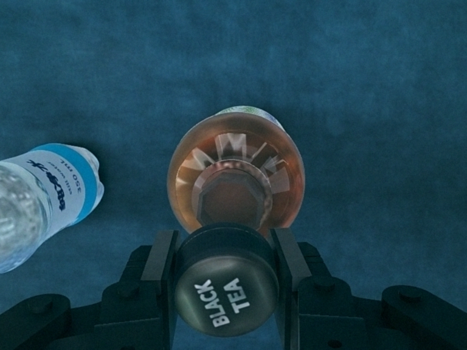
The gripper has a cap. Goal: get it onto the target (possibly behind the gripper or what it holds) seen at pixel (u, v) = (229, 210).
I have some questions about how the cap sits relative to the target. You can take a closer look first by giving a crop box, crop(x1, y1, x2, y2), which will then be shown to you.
crop(100, 100, 350, 350)
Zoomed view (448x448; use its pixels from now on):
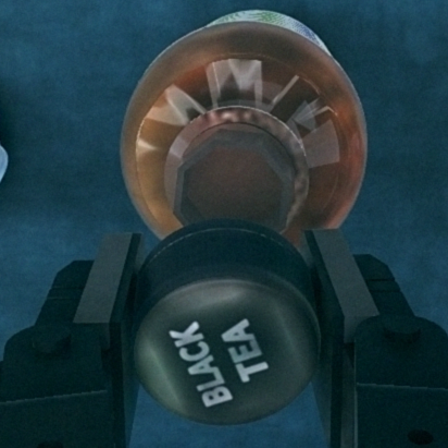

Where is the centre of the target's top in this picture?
(231, 198)

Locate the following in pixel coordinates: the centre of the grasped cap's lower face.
(224, 294)

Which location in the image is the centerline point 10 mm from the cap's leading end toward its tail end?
(225, 331)

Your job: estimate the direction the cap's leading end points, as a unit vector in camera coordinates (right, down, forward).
[-0.04, -0.40, 0.91]

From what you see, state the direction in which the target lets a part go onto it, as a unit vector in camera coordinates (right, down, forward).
[0.05, -0.17, 0.98]

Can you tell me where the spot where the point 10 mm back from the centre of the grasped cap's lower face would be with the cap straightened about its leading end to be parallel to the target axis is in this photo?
(219, 317)

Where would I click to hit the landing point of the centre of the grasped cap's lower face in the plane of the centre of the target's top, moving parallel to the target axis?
(233, 243)

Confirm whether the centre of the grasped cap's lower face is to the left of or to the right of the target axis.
Right

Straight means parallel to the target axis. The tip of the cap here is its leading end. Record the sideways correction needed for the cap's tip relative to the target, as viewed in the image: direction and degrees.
Right, 7.5°

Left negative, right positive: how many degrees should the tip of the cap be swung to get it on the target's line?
7.5°

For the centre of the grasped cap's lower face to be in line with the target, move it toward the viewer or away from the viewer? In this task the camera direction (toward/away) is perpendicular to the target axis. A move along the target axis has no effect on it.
Toward

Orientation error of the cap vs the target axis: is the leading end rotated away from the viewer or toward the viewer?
Toward

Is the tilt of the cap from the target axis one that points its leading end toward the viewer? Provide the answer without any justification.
Yes

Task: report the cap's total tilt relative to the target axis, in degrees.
14.9
